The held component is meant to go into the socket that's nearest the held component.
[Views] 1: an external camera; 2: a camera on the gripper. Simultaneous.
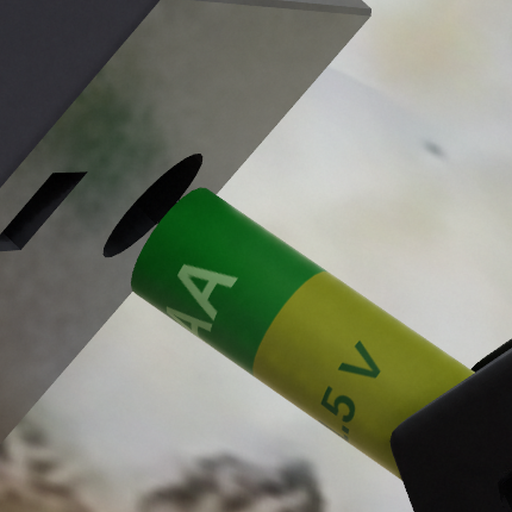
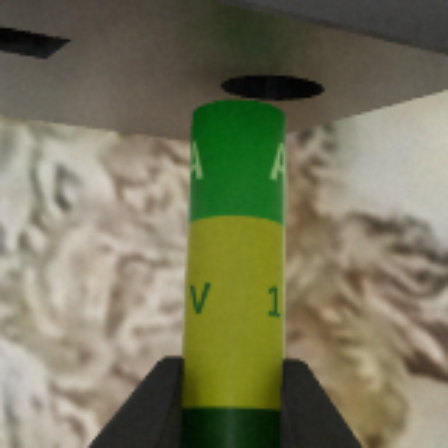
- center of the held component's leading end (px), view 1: (161, 234)
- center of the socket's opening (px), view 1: (153, 205)
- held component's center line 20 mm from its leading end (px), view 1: (304, 333)
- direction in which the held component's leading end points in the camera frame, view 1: [-0.78, -0.54, 0.32]
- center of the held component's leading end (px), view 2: (239, 109)
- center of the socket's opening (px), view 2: (272, 88)
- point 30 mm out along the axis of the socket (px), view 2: (265, 287)
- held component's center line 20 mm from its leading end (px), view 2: (236, 240)
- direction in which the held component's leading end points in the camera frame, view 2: [0.02, -0.95, 0.30]
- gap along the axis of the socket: 4.0 mm
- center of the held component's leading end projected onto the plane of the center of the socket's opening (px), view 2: (240, 83)
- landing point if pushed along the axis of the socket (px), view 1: (135, 209)
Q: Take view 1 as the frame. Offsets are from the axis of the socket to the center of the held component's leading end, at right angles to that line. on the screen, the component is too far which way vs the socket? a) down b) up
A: a
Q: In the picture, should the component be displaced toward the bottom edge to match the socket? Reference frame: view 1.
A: No
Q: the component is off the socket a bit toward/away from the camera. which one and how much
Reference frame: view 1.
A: toward, 5.0 mm
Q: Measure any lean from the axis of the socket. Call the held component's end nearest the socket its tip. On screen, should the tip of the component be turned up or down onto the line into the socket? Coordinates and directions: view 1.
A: up
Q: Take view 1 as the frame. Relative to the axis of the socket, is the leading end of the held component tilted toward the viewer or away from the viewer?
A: away
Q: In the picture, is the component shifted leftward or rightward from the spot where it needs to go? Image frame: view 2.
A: It's shifted leftward.
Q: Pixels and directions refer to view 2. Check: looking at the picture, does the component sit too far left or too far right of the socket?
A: Too far left
